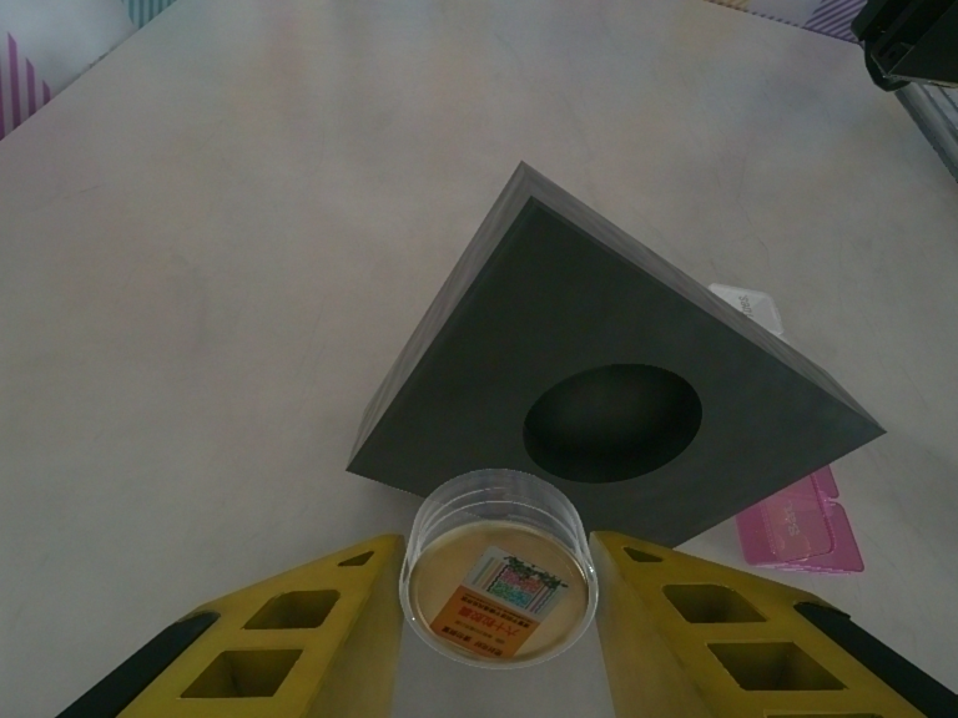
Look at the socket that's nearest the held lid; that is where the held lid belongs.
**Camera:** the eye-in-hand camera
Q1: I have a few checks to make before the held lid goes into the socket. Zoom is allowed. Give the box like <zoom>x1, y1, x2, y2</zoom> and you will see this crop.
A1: <zoom>190, 138, 770, 718</zoom>
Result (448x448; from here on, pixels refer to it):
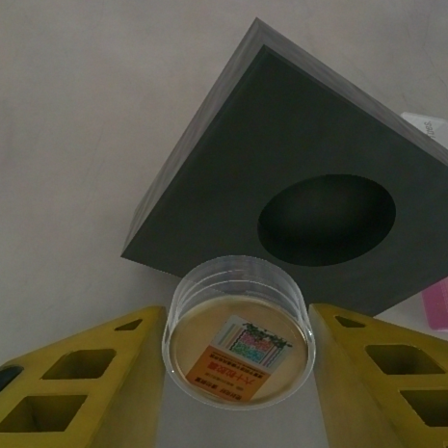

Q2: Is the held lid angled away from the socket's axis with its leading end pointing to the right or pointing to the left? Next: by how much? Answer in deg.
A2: 2° left

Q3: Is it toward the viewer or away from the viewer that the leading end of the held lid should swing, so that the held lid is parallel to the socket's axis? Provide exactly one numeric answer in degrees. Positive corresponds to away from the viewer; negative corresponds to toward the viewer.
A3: -20

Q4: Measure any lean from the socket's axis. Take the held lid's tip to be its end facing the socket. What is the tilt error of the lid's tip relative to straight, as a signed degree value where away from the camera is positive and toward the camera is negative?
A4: +20°

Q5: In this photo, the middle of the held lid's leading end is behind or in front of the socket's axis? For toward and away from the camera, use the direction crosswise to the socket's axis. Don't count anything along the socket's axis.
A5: Behind

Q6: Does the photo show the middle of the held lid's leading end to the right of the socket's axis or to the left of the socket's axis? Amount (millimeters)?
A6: 29 mm left

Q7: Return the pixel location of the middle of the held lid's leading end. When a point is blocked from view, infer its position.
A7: (237, 312)

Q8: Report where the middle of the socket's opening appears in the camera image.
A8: (324, 226)

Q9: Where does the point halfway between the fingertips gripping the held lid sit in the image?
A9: (236, 317)

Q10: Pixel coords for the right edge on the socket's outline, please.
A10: (395, 217)

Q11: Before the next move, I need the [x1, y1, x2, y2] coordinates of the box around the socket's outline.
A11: [257, 174, 395, 266]

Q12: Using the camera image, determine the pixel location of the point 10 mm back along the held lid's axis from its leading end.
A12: (237, 340)

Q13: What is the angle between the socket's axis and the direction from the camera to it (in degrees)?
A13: 50

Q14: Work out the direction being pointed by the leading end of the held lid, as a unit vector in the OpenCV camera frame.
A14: [0.04, -0.31, 0.95]

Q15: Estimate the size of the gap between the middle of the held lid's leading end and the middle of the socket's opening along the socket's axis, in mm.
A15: 16

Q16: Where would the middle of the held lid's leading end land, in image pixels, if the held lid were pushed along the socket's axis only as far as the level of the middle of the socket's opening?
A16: (236, 265)

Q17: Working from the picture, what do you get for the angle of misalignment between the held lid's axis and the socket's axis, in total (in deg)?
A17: 21
